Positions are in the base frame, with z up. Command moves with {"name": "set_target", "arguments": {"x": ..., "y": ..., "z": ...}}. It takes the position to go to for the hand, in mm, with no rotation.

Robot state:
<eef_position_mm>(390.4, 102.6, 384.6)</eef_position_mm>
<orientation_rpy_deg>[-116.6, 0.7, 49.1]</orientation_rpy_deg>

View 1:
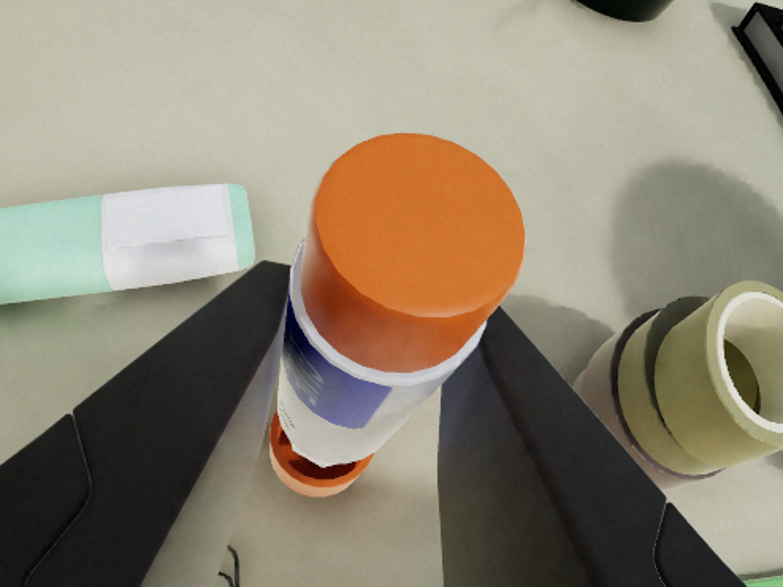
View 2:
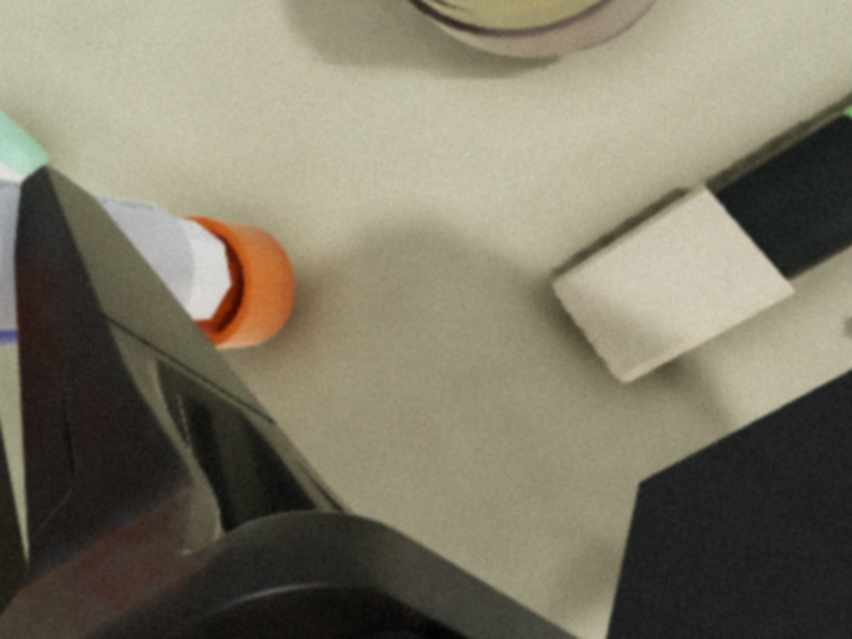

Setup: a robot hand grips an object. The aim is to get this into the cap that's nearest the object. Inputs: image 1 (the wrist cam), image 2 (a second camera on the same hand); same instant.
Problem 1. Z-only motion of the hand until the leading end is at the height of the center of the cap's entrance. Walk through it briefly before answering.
Now at (390.4, 102.6, 384.6)
Move by (0.0, 0.0, -2.5)
x: 390.4 + 0.0 = 390.4
y: 102.6 + 0.0 = 102.6
z: 384.6 - 2.5 = 382.1
Answer: {"name": "set_target", "arguments": {"x": 390.4, "y": 102.6, "z": 382.1}}
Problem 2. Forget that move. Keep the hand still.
{"name": "set_target", "arguments": {"x": 390.4, "y": 102.6, "z": 384.6}}
